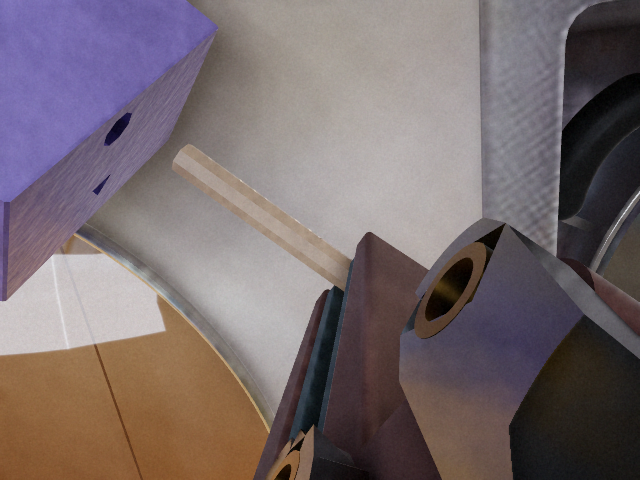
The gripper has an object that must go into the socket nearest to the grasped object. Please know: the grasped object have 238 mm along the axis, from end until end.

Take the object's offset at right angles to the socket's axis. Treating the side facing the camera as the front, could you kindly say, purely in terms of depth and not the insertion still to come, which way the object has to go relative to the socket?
Toward the back

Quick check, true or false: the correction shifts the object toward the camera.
False

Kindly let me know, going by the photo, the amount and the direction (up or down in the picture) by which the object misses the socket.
Up, 3.2 mm

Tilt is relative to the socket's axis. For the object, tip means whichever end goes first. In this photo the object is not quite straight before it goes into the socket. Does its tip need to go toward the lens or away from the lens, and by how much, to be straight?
Toward the lens, 13°

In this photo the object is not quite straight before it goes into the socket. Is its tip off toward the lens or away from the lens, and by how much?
Away from the lens, 13°

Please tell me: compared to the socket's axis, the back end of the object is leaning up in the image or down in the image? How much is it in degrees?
1 degree up

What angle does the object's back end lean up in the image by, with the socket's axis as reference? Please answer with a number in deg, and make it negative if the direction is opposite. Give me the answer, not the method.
+1

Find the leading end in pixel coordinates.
(182, 157)

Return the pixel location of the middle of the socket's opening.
(118, 129)

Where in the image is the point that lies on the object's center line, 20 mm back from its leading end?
(260, 213)

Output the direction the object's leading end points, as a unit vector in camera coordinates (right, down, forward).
[-0.81, -0.58, 0.04]

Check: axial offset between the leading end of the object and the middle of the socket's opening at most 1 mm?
No

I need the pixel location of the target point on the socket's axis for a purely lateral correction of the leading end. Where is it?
(174, 170)

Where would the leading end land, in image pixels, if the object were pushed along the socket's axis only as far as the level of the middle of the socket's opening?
(124, 114)
